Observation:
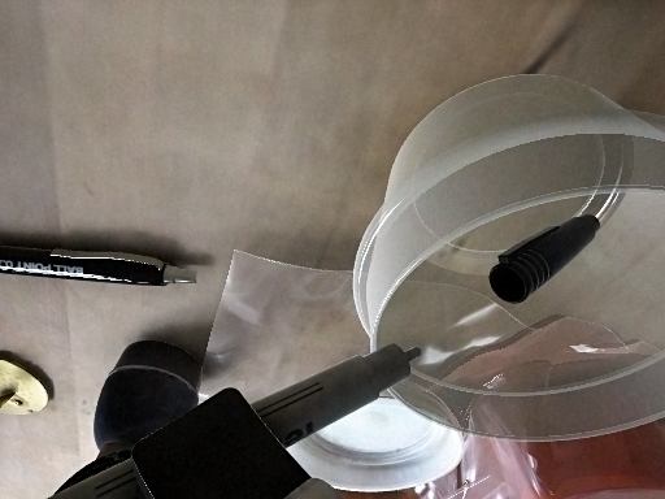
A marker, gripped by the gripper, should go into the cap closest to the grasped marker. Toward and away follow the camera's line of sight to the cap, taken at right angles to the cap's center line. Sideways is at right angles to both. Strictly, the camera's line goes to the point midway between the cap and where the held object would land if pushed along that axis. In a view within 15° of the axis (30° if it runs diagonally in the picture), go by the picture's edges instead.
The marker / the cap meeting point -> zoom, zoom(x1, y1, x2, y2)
zoom(230, 150, 570, 490)
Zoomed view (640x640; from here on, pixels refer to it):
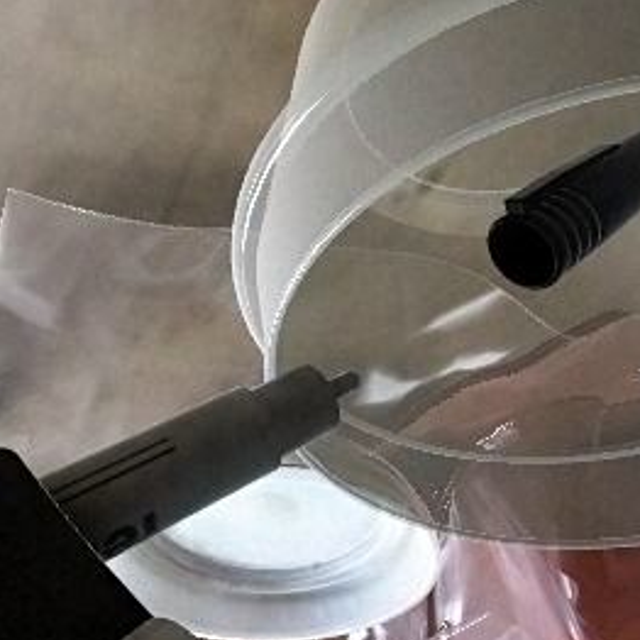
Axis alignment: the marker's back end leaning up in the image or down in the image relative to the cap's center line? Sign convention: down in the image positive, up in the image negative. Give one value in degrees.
-8
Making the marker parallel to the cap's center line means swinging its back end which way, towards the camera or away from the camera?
Towards
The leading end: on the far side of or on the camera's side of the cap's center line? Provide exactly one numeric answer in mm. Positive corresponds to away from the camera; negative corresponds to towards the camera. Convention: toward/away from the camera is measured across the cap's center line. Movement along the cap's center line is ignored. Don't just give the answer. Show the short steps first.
Leading end at x=358, y=377, cap at x=521, y=253
Gap along the axis ≈ 35.7 mm
Pushed straight in, it lands at x=509, y=265
Its miss has a component of 16.5 px away from the camera
Scale that way ≈ 5.0 px/mm
Offset = 16.5 / 5.0 = 3.3 mm
=> 3.3
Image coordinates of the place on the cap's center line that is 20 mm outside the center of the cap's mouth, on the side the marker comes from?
x=442, y=312
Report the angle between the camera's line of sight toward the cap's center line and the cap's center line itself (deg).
42 degrees
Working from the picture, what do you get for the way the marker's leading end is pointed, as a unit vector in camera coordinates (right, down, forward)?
[0.84, -0.28, 0.46]
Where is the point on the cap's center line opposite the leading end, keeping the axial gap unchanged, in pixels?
x=369, y=366
